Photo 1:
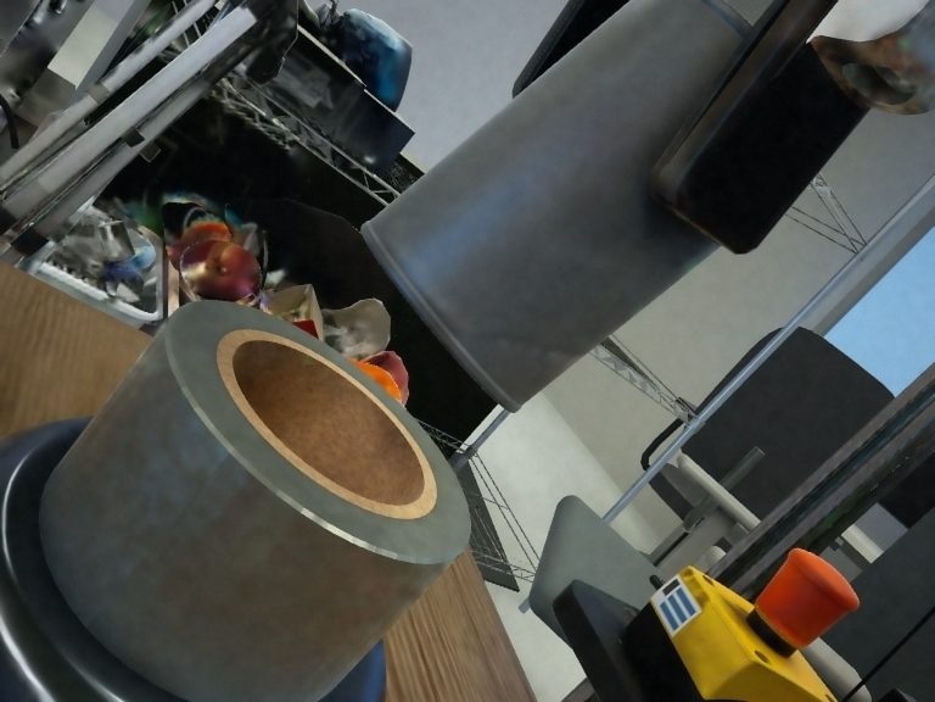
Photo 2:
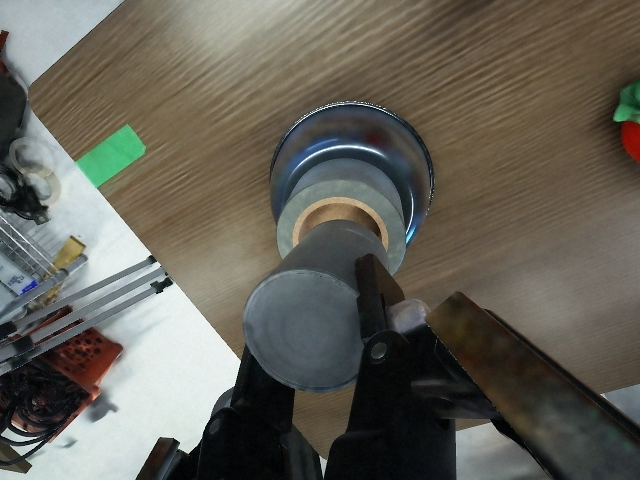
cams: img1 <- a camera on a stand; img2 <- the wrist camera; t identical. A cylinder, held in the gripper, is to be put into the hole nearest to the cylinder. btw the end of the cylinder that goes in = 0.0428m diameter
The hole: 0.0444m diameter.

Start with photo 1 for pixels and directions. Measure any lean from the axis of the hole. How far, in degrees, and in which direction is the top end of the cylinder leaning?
10° to the right

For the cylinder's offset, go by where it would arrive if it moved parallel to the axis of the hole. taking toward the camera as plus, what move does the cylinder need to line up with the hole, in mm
-3.2 mm

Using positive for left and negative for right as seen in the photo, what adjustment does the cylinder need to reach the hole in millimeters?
+3.0 mm

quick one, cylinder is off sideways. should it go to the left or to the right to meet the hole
to the left

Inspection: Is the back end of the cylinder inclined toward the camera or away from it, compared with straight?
The back end is inclined 6° away from the camera.
